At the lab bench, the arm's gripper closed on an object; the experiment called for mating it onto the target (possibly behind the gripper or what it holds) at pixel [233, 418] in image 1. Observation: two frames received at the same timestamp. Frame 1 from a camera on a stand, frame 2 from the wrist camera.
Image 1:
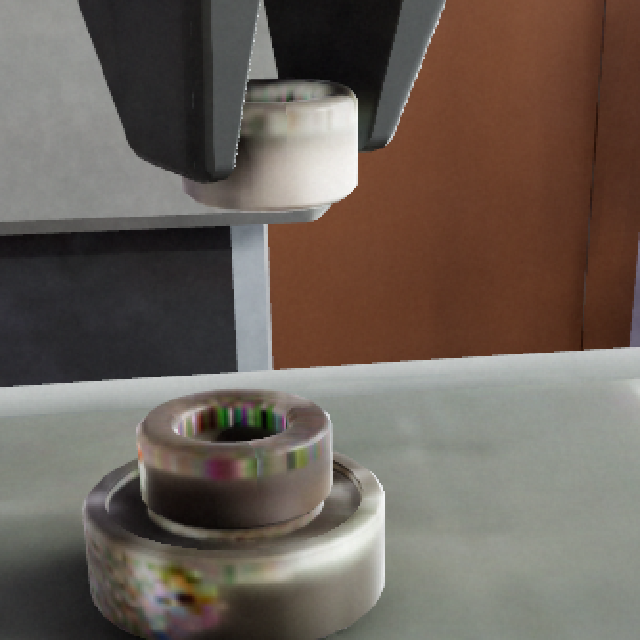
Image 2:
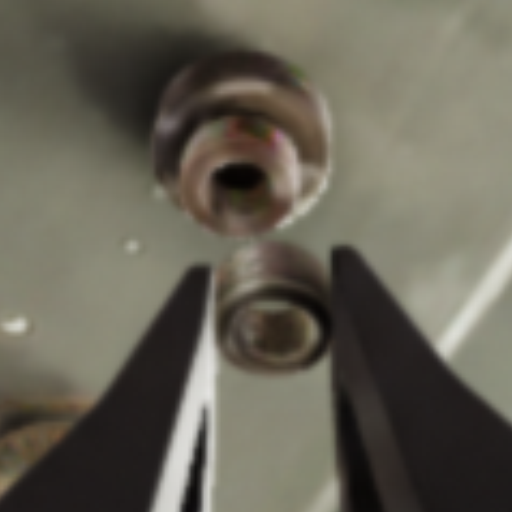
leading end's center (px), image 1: (269, 193)
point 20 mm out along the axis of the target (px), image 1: (222, 209)
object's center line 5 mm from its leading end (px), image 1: (268, 137)
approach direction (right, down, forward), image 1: [0.05, 0.89, 0.46]
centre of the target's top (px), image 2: (238, 192)
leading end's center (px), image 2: (271, 283)
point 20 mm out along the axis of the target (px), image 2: (234, 282)
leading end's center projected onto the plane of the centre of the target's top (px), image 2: (271, 190)
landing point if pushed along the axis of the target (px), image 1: (276, 405)
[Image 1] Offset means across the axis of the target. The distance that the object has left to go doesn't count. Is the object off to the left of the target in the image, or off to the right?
It's off to the right.
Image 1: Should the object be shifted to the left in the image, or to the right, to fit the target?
It should be shifted to the left.
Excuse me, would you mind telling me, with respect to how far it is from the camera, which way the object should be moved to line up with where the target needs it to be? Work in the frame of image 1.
Nearer the camera
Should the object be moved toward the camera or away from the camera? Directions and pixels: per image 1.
toward the camera
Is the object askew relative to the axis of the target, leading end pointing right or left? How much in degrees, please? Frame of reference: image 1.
1.1 deg left
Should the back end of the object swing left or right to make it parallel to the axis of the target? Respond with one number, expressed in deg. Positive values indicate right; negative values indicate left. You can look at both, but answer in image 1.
-1.1
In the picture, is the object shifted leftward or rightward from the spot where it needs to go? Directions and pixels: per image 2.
It's shifted rightward.
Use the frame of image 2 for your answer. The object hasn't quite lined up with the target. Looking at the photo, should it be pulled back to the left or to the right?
It should be pulled back to the left.
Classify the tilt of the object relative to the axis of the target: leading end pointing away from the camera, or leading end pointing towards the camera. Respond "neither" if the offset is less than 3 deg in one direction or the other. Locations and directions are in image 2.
neither
